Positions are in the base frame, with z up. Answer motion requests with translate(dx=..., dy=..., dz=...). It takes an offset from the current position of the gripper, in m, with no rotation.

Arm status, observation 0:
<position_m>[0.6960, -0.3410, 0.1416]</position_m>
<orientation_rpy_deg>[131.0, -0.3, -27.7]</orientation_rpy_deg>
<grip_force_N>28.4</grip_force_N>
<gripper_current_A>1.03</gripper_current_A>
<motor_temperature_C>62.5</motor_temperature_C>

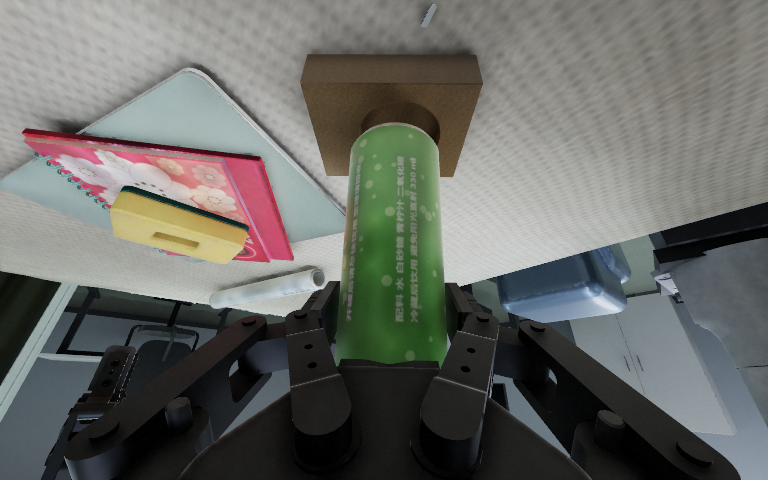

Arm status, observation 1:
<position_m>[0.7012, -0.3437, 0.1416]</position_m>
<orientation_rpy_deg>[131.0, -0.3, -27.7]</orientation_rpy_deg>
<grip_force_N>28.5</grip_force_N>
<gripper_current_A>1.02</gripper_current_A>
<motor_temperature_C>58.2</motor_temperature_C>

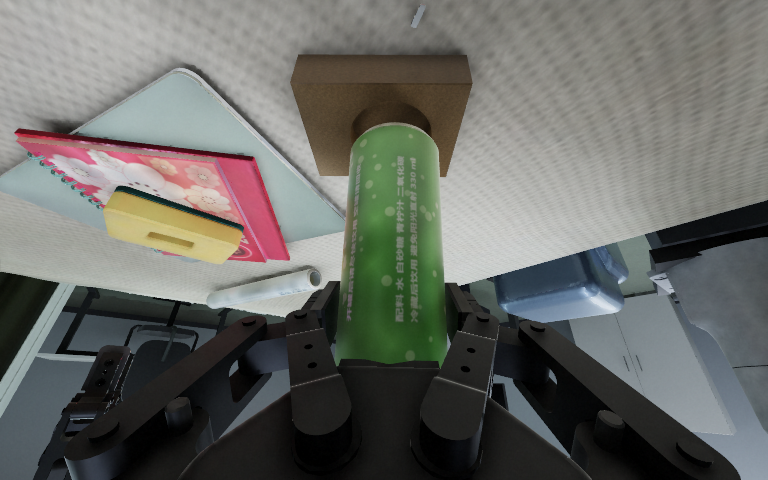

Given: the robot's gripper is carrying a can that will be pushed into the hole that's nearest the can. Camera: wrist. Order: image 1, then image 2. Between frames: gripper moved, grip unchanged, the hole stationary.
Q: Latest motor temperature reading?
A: 58.2 C
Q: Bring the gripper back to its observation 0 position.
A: translate(dx=-0.0052, dy=0.0027, dz=0.0000)
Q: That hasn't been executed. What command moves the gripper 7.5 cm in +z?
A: translate(dx=0.0000, dy=0.0000, dz=0.0750)
